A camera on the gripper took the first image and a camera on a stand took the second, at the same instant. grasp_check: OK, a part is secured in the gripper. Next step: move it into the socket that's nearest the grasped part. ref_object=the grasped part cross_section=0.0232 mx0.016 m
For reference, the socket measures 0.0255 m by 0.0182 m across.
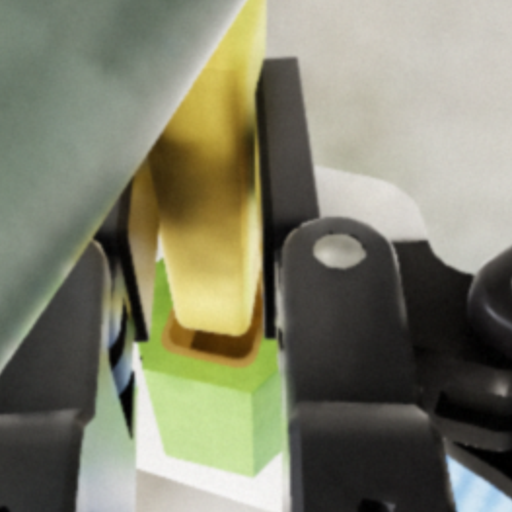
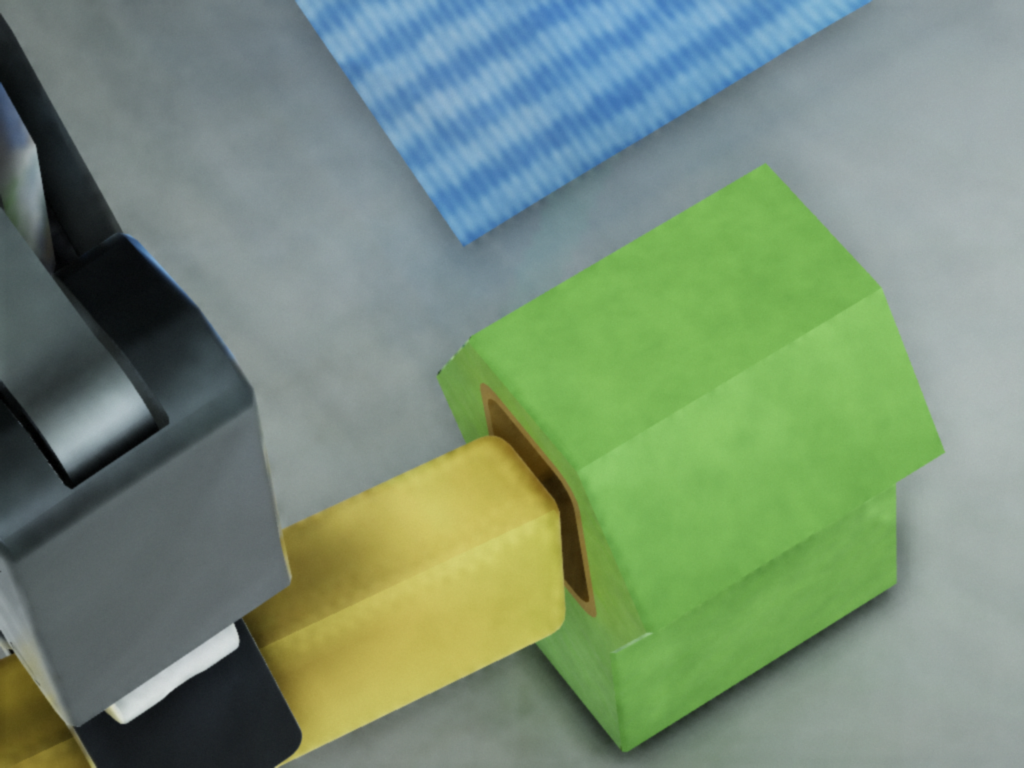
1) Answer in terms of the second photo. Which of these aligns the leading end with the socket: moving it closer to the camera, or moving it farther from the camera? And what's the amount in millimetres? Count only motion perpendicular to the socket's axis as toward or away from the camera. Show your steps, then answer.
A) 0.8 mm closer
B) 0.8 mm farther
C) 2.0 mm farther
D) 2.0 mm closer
The second photo: leading end at [537, 526], socket at [538, 501]
The first photo: leading end at [220, 290], socket at [221, 304]
Let g be the gap along the axis, d the offset away from the second photo's camera, and s the offset downward in the second photo
s ≈ 2.4 mm
In the second photo it looks 1.6 mm out along the axis: 0.97 g + 0.24 d = 1.6
In the first photo it looks 0.0 mm across the axis (right is positive): 0.77 d - 0.64 s = 0.0
Solving: g = 1.2 mm, d = 2.0 mm
=> D
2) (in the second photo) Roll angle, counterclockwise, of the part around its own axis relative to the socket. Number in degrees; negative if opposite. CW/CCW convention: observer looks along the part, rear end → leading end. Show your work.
Across its leading end, its midline runs from [505, 486] to [570, 567]
Matched to the socket, that would run from [505, 483] to [570, 570]
So it's rolled about 5° counterclockwise
=> +5
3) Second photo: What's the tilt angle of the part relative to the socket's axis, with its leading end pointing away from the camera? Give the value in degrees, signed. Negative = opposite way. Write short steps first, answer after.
If it were straight, the part would be seen about 76° from end-on
It's seen about 72° from end-on
Its rear end leans 76 - 72 = 4° closer to the camera, so its leading end points farther from the camera
=> +4
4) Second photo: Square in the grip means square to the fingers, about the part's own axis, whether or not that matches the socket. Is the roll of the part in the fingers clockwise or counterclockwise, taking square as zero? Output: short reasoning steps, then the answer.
Across its leading end, its midline runs from [505, 486] to [570, 567]
Square in the fingers, that would run from [506, 495] to [569, 558]
So it's rolled about 11° clockwise
=> Clockwise
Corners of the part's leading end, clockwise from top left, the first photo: [196, 244], [261, 251], [246, 340], [176, 330]
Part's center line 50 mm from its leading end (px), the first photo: [206, 132]
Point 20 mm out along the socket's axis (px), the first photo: [216, 244]
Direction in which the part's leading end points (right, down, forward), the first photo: [0.09, 0.51, 0.86]
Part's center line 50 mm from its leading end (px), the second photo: [159, 705]
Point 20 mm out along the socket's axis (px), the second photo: [395, 588]
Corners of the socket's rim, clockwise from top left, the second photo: [485, 388], [571, 492], [591, 612], [508, 510]
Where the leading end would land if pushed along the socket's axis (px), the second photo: [546, 521]
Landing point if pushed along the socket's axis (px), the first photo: [220, 293]
